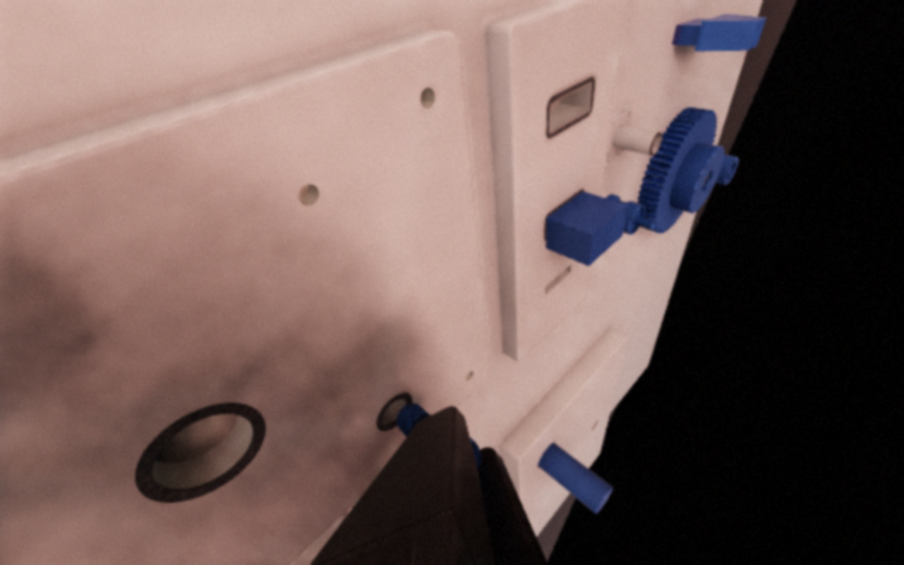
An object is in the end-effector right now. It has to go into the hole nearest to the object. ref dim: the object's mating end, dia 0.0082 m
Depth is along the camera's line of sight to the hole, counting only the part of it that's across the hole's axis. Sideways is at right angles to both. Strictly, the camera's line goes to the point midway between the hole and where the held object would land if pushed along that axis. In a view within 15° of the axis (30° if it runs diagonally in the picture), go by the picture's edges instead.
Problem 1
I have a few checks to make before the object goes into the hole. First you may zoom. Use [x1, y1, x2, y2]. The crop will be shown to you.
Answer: [340, 340, 490, 490]
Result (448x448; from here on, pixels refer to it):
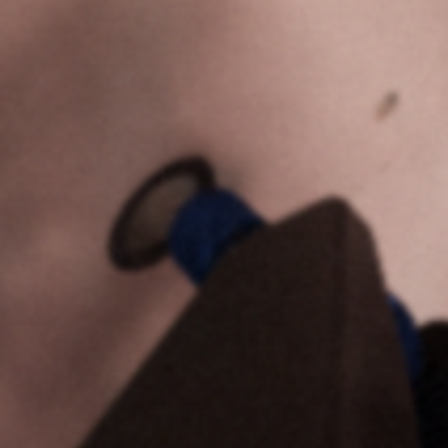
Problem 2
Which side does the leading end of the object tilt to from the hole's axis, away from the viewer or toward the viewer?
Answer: Away
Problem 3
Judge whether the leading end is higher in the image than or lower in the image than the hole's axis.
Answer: Higher
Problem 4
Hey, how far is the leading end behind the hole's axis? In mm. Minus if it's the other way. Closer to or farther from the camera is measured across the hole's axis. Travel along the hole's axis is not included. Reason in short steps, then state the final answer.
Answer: Leading end at (207,229), hole at (163,215)
Gap along the axis ≈ 4.6 mm
Pushed straight in, it lands at (177,200)
Its miss has a component of 0.2 px away from the viewer
Scale that way ≈ 5.64 px/mm
Offset = 0.2 / 5.64 = 0.0 mm
Final answer: 0.0
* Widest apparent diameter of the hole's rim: 98 px
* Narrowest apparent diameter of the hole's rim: 50 px
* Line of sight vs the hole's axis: 58°
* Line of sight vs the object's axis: 32°
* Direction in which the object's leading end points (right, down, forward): [-0.46, -0.10, 0.88]
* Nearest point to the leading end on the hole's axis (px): (193,244)
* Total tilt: 27°
